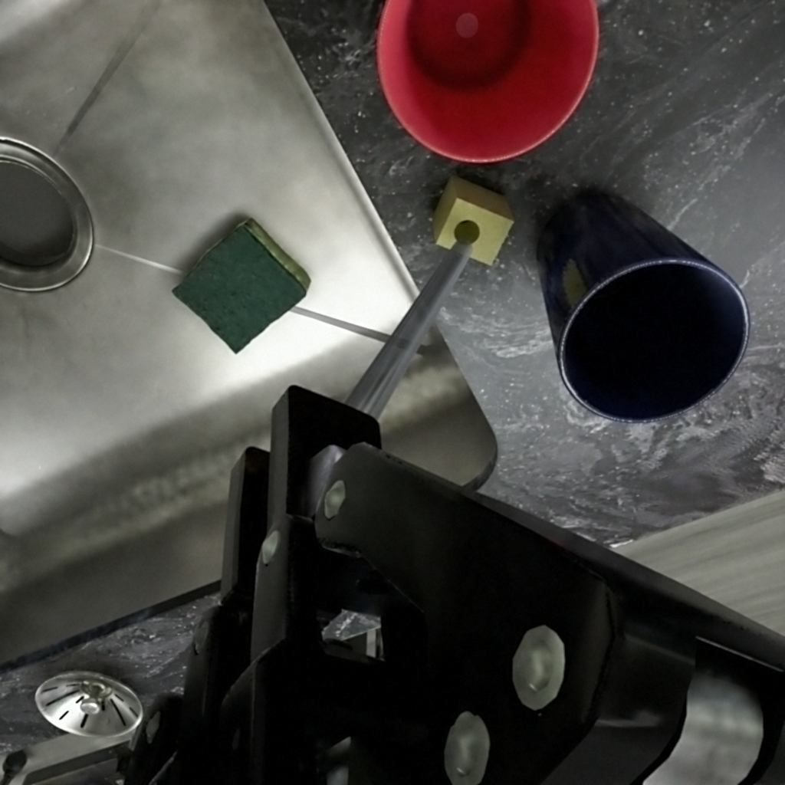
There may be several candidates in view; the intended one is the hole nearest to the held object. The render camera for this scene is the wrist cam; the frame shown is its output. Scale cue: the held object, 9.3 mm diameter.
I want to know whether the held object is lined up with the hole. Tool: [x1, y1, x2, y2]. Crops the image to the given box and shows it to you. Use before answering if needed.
[390, 200, 500, 310]
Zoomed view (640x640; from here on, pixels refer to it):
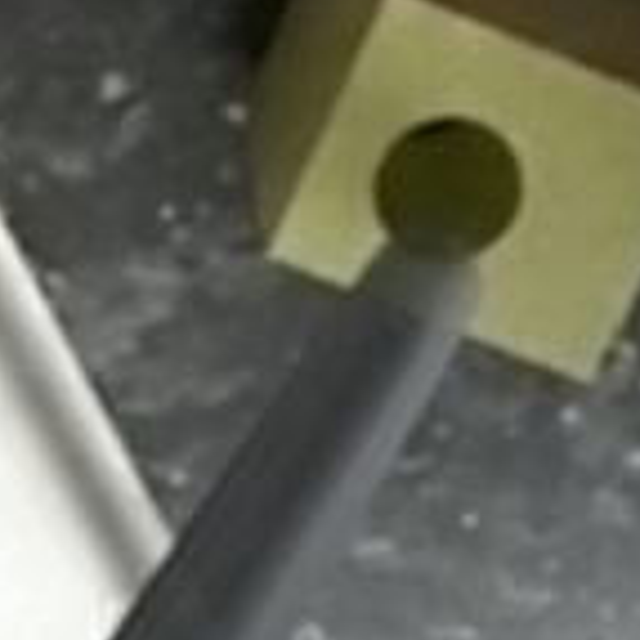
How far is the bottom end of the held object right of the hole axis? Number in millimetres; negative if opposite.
-4
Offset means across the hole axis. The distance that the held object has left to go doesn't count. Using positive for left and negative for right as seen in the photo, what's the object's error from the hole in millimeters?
+4 mm
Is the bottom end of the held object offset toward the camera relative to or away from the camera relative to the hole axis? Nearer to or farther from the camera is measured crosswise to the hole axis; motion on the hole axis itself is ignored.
away
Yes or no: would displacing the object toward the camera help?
Yes
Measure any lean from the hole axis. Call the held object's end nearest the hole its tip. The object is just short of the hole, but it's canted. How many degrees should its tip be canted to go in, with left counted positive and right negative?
+10.4°
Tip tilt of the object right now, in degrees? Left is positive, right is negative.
-10.4°
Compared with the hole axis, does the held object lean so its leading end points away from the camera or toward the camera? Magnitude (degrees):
away, 11.1 degrees
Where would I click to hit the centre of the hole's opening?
(448, 190)
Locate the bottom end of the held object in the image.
(423, 284)
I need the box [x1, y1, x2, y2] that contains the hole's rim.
[372, 116, 524, 262]
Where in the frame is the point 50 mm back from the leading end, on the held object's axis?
(320, 450)
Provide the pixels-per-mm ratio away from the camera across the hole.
11.8
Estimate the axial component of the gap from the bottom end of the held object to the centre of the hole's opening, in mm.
10 mm
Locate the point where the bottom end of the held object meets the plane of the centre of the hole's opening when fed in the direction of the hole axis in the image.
(413, 237)
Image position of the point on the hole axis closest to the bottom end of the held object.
(459, 236)
